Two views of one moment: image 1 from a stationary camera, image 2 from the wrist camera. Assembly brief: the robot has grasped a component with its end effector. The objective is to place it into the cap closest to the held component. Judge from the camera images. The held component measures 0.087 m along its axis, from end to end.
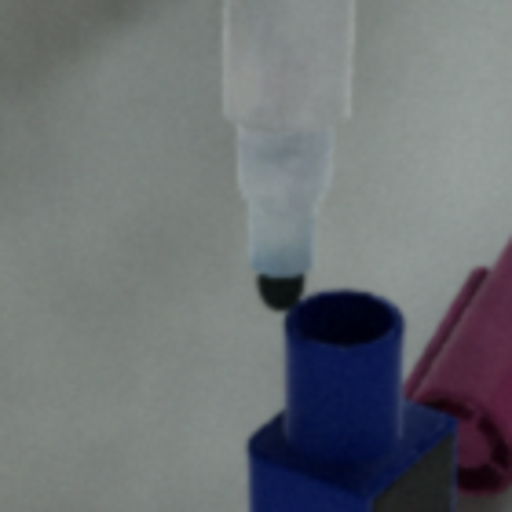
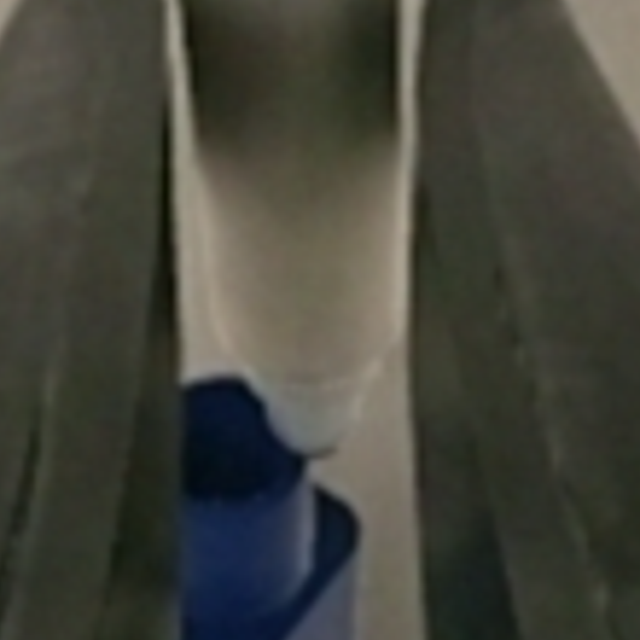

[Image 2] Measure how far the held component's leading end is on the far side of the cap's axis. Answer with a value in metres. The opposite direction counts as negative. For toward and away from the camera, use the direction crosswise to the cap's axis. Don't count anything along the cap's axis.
-0.0004
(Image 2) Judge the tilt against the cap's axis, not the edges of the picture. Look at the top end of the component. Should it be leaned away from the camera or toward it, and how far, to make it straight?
Away from the camera, 10 degrees
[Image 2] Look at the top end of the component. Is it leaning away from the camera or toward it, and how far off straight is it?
Toward the camera, 10 degrees
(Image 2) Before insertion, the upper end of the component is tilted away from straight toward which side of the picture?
Left
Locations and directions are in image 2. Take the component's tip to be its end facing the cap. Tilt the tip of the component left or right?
Left
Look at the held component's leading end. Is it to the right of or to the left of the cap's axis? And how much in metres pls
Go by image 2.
0.0048 m right
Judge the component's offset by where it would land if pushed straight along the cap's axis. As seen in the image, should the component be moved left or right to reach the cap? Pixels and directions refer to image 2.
Left
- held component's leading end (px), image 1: x=280, y=310
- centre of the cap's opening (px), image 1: x=344, y=319
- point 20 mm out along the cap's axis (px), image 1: x=346, y=84
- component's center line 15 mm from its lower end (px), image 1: x=285, y=122
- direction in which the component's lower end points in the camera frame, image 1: [0.05, 0.92, 0.39]
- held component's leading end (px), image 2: x=316, y=439
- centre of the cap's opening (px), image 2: x=224, y=442
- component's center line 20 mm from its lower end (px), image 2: x=305, y=257
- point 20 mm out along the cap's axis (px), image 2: x=218, y=197
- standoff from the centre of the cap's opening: 0.0007 m
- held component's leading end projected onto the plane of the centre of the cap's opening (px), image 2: x=316, y=447
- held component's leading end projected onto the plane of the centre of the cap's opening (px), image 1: x=280, y=317
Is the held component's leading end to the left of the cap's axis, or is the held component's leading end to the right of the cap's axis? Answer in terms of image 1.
left
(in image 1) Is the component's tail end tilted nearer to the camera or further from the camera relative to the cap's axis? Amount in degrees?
10° further
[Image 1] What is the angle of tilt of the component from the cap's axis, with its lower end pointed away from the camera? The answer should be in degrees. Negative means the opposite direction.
-10
